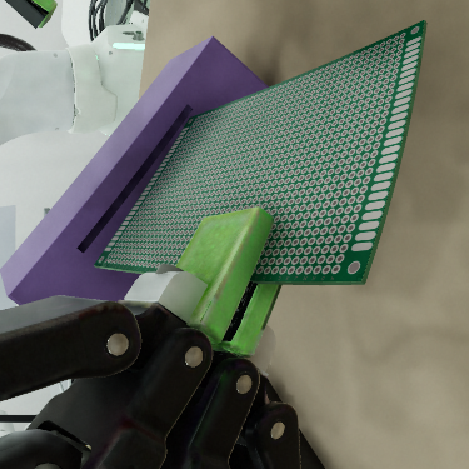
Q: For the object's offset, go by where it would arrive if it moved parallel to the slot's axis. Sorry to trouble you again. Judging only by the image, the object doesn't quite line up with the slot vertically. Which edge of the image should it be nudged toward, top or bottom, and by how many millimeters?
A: Top, 5 mm
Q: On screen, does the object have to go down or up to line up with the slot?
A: Up
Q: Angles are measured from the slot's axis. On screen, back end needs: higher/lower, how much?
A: Lower, 7.4°
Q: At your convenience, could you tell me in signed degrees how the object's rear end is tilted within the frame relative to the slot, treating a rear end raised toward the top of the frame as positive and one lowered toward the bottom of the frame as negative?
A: +7.4°
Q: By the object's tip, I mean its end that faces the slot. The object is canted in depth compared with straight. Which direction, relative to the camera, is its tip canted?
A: Toward the camera
